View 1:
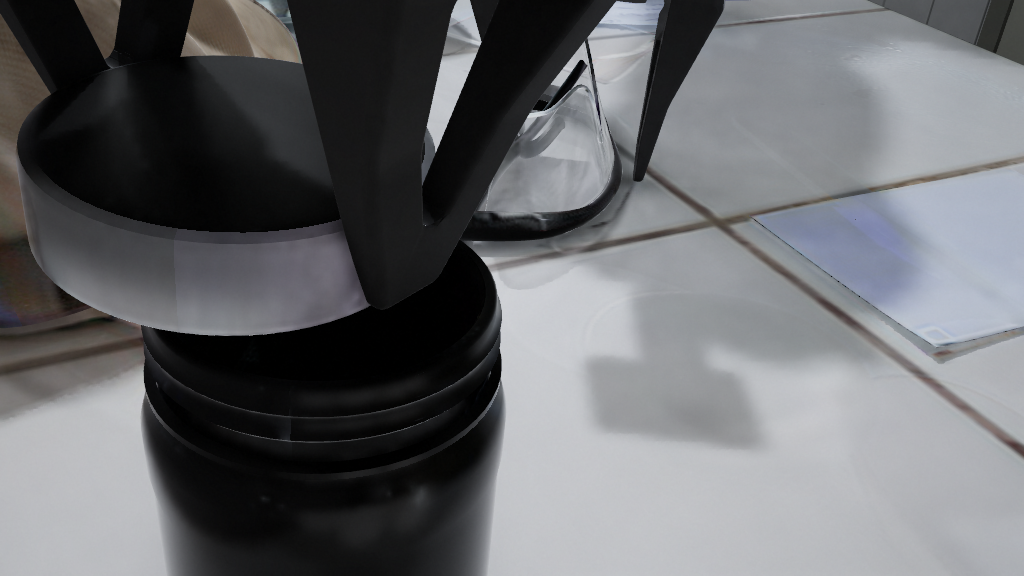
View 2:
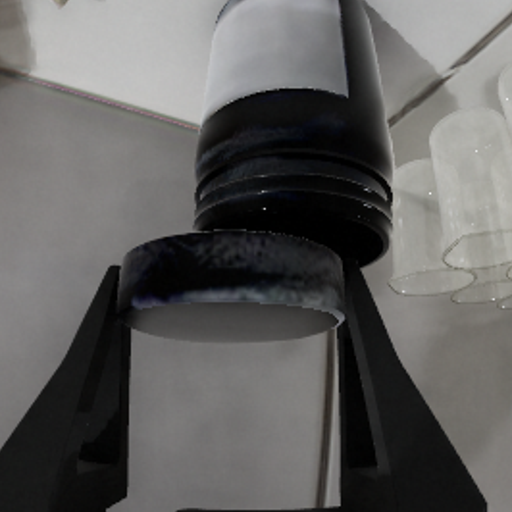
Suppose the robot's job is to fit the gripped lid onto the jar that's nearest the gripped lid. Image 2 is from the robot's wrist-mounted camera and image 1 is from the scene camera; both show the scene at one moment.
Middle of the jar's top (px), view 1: [326, 283]
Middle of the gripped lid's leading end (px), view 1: [238, 220]
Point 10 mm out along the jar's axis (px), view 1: [325, 231]
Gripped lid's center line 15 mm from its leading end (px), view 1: [236, 141]
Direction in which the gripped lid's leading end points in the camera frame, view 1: [-0.14, 0.81, 0.57]
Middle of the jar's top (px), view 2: [292, 251]
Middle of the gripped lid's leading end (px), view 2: [231, 272]
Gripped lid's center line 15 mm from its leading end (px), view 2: [230, 321]
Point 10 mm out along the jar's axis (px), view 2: [291, 283]
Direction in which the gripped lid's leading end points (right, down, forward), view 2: [0.03, -0.85, 0.52]
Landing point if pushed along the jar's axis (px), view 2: [233, 251]
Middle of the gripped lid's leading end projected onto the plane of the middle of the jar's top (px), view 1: [240, 253]
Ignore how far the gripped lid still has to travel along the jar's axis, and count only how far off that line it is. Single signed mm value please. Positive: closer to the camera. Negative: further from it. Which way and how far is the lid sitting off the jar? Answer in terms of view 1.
-11.1
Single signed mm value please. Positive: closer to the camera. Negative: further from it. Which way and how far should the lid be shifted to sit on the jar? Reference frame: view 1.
11.1
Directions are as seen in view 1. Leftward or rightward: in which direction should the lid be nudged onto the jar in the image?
Rightward
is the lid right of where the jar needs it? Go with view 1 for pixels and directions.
no
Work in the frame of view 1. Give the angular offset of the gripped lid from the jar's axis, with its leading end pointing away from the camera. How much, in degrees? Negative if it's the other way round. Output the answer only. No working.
3.1
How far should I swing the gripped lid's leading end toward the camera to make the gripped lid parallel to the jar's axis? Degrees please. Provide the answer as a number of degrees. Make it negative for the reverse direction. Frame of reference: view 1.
3.1
